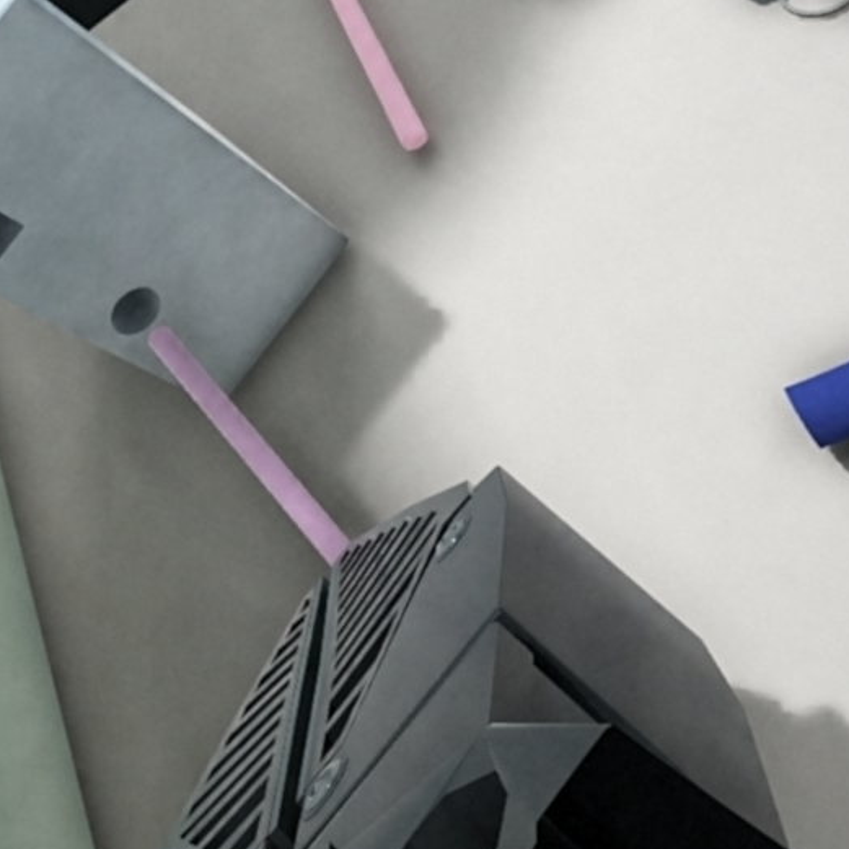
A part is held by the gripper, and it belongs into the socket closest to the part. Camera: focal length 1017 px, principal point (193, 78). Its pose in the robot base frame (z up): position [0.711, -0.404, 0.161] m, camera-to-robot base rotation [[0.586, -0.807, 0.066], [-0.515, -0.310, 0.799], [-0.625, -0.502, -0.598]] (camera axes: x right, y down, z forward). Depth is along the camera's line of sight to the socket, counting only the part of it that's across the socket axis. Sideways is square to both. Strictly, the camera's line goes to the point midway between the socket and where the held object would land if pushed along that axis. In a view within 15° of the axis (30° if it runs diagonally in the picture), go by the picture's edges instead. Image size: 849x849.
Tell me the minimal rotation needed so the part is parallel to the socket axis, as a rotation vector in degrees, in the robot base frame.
[-17, 1, 4]

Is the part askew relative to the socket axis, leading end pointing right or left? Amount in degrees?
Left, 1°

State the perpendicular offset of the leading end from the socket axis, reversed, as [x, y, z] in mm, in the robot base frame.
[-0.2, 0.0, 0.8]

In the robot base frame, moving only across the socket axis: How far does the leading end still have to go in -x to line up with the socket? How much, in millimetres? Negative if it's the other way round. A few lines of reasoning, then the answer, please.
Move right ≈ -0.4 mm, along [0.96, -0.06, -0.28]
Move away from the camera ≈ -0.7 mm, along [-0.28, 0.02, -0.96]
x: -0.4 × 0.96 + -0.7 × -0.28 = -0.2 mm
Final answer: 0.2

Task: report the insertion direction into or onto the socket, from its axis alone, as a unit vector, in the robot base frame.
[0.06, 1.00, 0.00]

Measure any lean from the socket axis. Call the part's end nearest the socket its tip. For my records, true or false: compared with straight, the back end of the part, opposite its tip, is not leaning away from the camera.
False

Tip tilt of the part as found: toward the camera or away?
As found, the tip is tilted 17° toward the camera.

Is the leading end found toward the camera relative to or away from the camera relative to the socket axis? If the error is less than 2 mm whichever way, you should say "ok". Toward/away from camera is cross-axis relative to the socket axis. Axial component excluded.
ok

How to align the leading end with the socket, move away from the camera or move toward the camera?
Toward

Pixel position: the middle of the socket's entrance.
(136, 311)

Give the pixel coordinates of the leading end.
(155, 332)

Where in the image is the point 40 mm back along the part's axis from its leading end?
(303, 509)

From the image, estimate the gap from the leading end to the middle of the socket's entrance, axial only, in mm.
6.8 mm

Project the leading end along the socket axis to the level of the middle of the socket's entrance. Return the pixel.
(139, 312)
